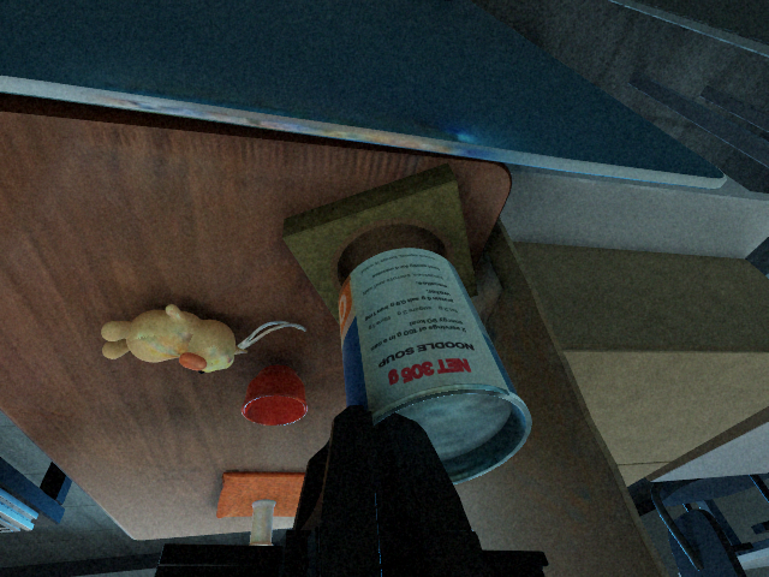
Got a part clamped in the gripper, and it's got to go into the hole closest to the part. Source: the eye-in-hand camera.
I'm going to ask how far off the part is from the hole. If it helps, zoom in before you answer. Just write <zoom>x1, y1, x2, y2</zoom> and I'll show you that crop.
<zoom>160, 100, 630, 570</zoom>
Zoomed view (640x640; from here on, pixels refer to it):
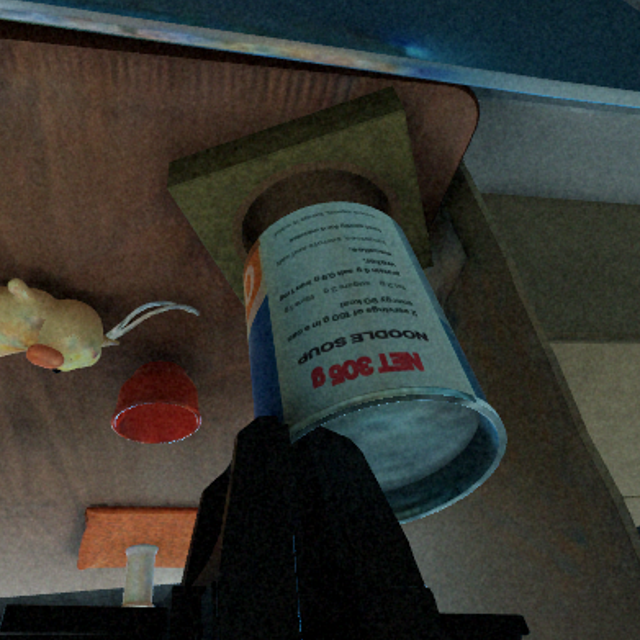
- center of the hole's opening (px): [317, 231]
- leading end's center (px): [328, 272]
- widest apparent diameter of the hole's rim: 153 px
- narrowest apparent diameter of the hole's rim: 111 px
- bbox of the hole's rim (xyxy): [241, 169, 392, 282]
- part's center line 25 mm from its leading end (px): [341, 321]
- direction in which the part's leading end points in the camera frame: [-0.15, -0.62, 0.77]
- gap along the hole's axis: 29 mm
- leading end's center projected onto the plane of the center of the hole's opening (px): [317, 221]
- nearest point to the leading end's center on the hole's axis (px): [328, 283]
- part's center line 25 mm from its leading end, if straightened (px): [339, 327]

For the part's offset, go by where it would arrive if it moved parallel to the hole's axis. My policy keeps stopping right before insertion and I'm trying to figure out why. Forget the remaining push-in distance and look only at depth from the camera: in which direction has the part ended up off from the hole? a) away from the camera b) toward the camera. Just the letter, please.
b

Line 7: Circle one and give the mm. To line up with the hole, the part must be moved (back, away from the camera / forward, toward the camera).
Back, away from the camera, 6 mm

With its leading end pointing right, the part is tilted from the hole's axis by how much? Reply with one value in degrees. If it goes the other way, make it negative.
-2

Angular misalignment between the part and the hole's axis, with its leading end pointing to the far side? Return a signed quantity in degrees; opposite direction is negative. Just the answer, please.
+6
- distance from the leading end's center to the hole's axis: 6 mm
